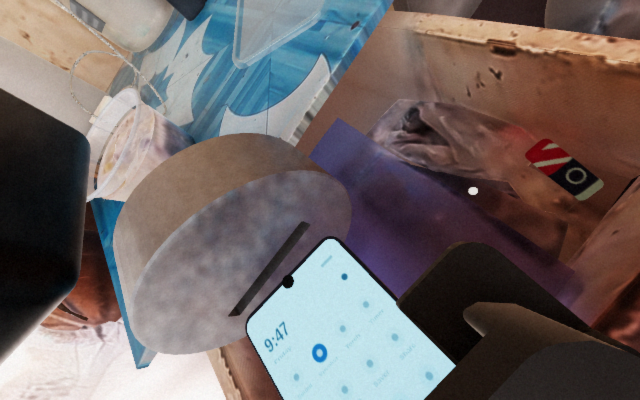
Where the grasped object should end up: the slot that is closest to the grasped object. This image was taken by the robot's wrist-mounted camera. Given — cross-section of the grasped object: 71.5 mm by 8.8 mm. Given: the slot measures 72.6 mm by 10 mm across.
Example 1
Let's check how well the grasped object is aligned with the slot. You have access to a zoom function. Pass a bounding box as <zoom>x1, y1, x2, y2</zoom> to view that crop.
<zoom>160, 110, 450, 400</zoom>
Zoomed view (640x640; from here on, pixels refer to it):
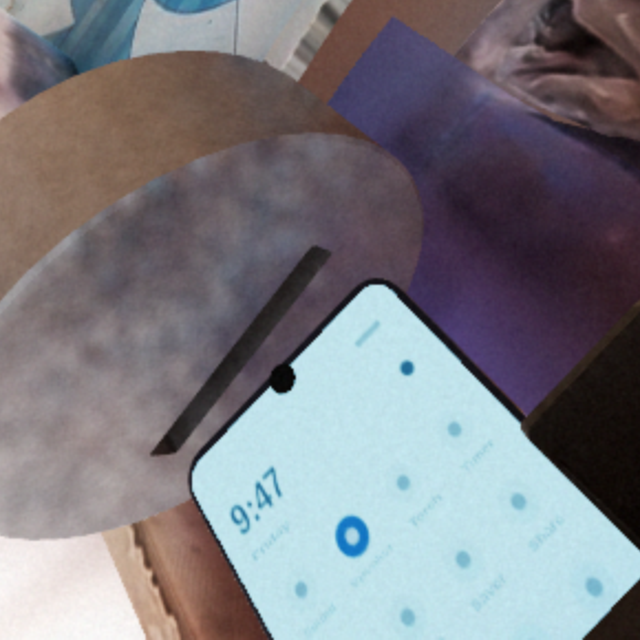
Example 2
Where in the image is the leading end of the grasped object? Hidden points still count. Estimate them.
(282, 369)
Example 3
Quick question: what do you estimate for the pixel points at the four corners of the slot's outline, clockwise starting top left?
(312, 244), (333, 252), (175, 453), (147, 457)
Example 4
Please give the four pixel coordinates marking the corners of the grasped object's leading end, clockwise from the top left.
(364, 273), (376, 281), (205, 460), (184, 462)
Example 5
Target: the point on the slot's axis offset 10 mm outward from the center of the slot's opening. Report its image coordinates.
(260, 382)
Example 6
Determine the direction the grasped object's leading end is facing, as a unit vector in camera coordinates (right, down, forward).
[-0.62, -0.59, 0.51]
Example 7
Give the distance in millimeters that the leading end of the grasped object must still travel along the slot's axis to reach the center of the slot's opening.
12 mm
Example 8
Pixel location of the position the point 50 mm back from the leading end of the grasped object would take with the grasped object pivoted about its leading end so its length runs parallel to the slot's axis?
(416, 548)
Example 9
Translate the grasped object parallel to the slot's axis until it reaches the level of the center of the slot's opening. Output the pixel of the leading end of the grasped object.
(257, 335)
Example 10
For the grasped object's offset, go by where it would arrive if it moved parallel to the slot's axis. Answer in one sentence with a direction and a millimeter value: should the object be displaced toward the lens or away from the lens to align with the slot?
It should be displaced 2 mm away from the lens.
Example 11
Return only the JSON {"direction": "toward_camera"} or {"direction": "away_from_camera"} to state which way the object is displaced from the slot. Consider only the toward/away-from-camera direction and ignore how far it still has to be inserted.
{"direction": "toward_camera"}
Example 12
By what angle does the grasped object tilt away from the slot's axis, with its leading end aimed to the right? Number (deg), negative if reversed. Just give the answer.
0
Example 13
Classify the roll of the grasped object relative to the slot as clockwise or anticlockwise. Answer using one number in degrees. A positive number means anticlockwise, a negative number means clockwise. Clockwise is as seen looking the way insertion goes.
-8
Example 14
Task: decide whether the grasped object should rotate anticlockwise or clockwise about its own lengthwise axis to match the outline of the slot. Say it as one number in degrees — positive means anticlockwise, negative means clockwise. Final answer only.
8
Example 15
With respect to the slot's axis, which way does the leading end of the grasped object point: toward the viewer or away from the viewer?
toward
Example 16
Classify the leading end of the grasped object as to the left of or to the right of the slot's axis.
right
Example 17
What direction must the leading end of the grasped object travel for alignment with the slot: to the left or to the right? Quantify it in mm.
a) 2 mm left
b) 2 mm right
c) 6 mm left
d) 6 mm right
c
